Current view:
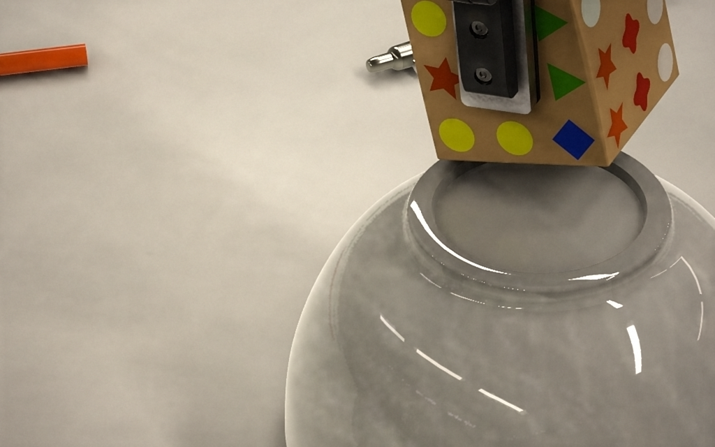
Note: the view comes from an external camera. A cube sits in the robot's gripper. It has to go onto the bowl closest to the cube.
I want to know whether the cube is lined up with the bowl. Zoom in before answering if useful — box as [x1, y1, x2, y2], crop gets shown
[290, 0, 680, 390]
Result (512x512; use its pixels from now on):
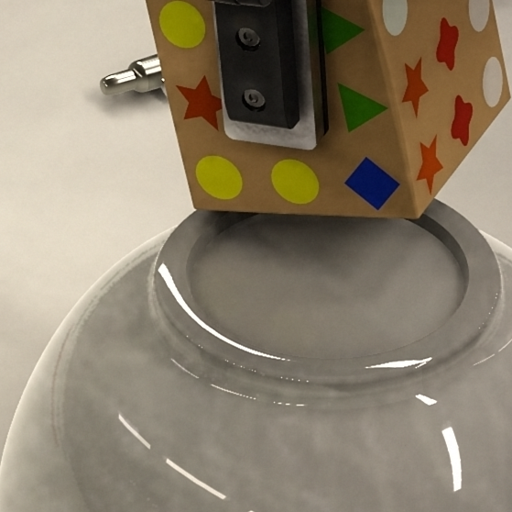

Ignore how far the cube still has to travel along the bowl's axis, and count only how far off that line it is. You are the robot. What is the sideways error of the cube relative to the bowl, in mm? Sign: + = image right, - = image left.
+5.7 mm

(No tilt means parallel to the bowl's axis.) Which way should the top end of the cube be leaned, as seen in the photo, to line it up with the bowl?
Right

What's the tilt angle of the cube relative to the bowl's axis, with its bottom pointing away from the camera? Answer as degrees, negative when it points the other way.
-7

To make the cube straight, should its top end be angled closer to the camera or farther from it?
It should be angled closer to the camera.

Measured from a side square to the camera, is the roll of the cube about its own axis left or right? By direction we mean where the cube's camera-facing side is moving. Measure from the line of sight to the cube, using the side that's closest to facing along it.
Left

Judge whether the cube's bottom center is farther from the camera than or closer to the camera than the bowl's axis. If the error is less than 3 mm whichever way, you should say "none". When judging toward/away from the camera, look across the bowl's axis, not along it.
Farther

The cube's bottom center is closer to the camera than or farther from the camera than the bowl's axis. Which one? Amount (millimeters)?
32.3 mm farther
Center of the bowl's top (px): (326, 283)
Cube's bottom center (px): (355, 156)
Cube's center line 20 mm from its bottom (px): (336, 75)
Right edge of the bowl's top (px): (466, 285)
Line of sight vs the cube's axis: 63 degrees
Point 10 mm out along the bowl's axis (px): (327, 244)
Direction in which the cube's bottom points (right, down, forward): [0.24, 0.85, 0.47]
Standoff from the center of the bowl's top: 10.4 mm
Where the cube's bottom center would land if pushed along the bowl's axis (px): (354, 195)
